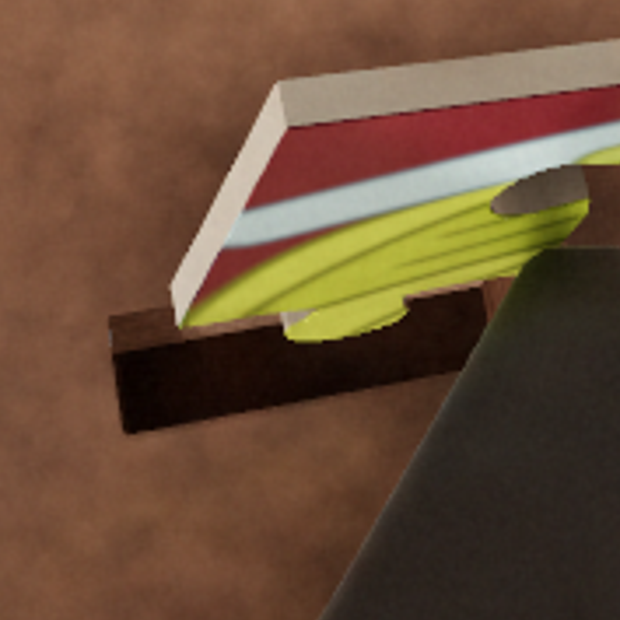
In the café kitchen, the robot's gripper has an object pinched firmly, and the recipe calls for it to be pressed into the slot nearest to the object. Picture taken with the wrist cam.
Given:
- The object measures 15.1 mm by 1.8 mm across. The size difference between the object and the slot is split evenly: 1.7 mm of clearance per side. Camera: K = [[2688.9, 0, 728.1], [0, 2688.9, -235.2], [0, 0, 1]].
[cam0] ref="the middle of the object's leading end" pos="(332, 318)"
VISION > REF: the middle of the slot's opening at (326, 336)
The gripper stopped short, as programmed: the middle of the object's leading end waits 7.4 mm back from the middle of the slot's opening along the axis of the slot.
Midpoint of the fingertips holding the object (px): (587, 357)
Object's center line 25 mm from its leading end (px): (495, 78)
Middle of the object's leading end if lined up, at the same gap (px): (337, 315)
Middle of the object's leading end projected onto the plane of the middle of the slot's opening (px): (321, 338)

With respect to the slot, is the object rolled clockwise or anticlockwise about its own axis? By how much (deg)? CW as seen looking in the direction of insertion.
Anticlockwise, 1°

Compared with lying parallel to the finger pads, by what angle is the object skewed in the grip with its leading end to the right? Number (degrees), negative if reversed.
-18

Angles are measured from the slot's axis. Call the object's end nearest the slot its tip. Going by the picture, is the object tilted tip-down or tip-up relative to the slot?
tip-down

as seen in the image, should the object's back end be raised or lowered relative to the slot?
it should be lowered.

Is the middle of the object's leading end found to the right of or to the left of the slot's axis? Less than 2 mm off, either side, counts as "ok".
ok

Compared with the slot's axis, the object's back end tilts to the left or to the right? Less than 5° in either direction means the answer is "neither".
Right
